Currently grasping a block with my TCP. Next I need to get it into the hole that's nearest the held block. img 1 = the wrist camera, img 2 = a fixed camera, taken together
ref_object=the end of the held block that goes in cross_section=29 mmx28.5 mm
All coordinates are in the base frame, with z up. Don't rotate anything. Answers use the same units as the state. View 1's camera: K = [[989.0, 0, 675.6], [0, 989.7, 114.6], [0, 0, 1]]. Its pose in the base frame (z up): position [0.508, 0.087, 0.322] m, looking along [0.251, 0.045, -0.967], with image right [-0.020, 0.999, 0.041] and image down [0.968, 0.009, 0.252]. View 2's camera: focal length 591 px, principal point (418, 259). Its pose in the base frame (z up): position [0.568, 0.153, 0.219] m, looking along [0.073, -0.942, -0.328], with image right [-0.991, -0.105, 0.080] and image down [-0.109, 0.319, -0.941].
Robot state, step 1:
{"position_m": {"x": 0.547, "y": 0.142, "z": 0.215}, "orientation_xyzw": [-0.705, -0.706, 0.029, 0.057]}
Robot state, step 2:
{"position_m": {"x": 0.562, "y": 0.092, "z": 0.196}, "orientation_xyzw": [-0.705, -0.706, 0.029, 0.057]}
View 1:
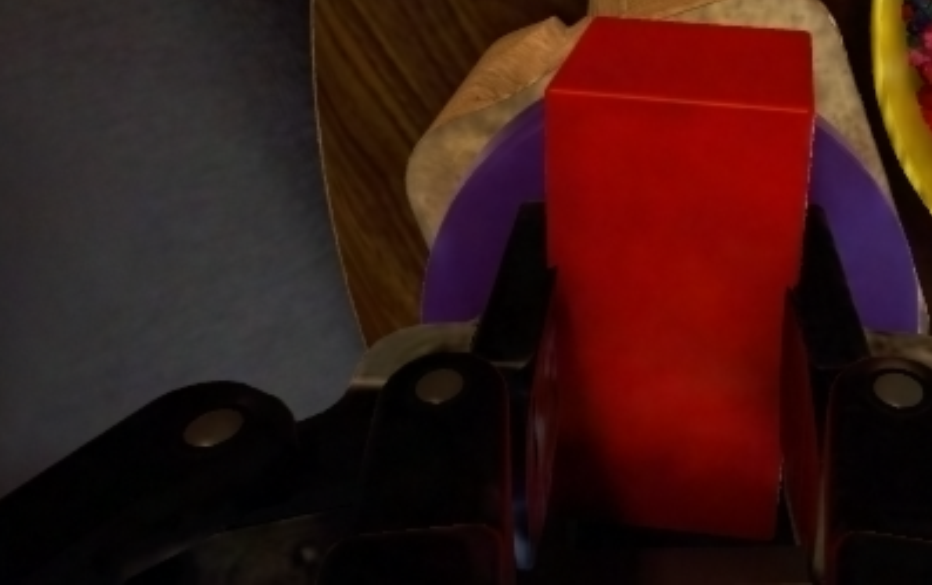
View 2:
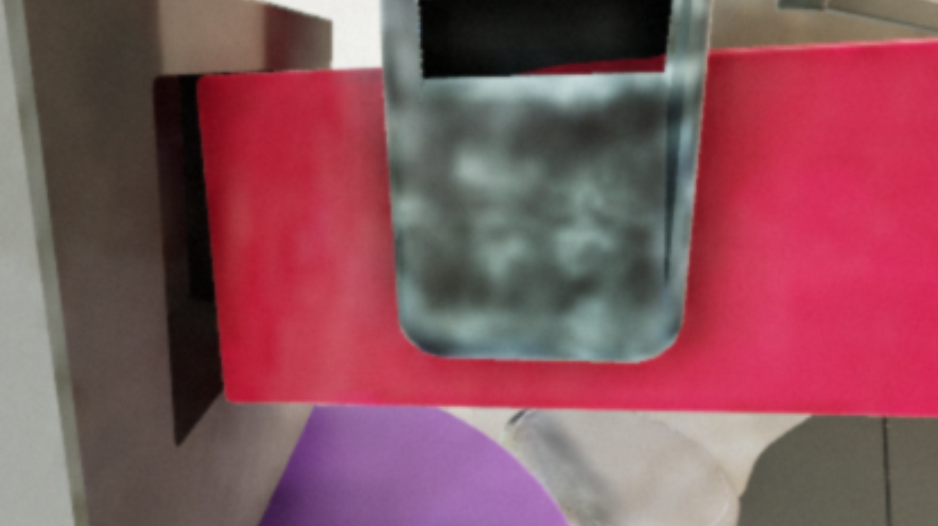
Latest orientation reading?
[-0.705, -0.706, 0.029, 0.057]
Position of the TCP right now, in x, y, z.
{"x": 0.562, "y": 0.092, "z": 0.196}
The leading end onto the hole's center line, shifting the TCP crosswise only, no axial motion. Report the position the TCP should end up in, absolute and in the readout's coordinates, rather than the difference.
{"x": 0.562, "y": 0.094, "z": 0.196}
